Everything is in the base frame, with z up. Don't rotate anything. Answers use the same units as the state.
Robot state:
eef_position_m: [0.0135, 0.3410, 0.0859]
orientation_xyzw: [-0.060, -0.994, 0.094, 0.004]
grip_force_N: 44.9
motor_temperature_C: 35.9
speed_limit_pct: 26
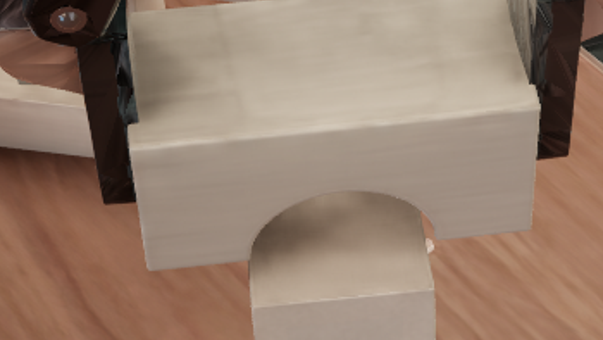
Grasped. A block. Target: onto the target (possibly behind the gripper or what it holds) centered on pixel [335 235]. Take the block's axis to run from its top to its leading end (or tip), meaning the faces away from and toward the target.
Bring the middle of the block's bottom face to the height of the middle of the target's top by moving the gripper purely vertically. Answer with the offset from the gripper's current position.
[0.0000, 0.0000, -0.0067]
